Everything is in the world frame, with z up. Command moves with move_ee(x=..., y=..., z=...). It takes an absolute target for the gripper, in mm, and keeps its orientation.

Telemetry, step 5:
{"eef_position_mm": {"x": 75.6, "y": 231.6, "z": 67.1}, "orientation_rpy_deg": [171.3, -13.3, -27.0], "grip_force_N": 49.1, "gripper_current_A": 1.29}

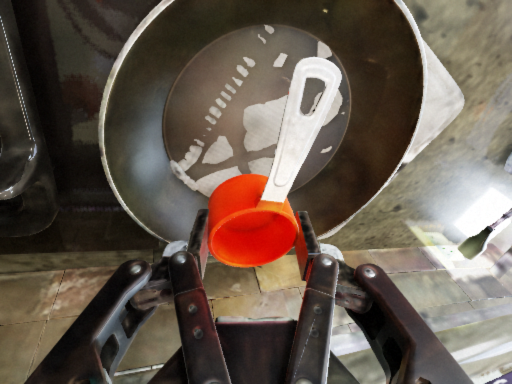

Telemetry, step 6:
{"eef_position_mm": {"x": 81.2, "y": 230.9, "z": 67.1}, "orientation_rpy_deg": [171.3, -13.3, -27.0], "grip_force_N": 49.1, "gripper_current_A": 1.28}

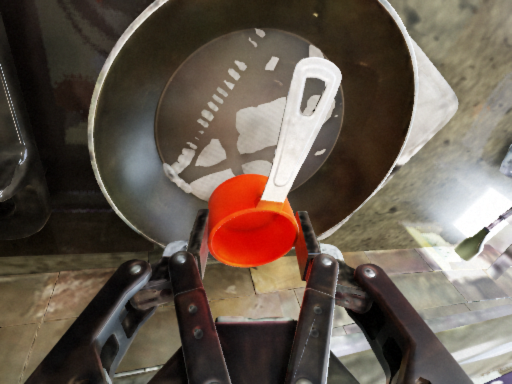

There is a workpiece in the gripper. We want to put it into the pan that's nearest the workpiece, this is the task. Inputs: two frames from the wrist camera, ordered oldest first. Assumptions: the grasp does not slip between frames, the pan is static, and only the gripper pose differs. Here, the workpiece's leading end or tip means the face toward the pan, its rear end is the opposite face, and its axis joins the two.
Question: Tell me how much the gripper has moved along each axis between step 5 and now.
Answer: {"x": 5.6, "y": -0.7, "z": 0.0}

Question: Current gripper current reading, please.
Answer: 1.28 A

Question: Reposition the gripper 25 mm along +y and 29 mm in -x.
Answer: move_ee(x=52.2, y=255.9, z=67.1)
